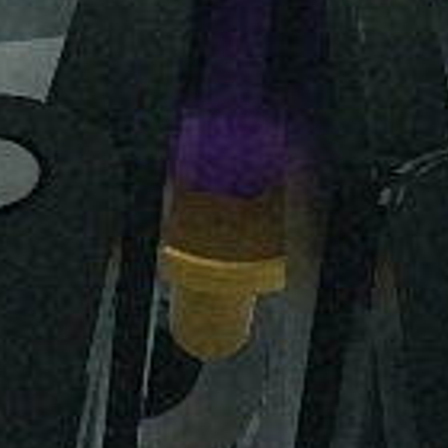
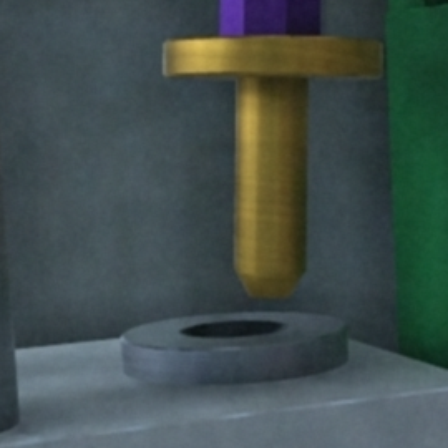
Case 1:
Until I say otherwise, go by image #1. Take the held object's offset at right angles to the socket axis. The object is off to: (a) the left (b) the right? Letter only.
b
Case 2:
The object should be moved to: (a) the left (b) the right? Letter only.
a
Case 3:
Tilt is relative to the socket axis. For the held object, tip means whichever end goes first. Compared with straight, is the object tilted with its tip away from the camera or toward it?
It's tilted with its tip toward the camera.
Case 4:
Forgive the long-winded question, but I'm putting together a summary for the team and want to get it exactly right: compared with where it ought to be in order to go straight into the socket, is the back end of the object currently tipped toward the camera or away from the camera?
Away
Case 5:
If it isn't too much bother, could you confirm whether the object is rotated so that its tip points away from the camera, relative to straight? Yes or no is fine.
No
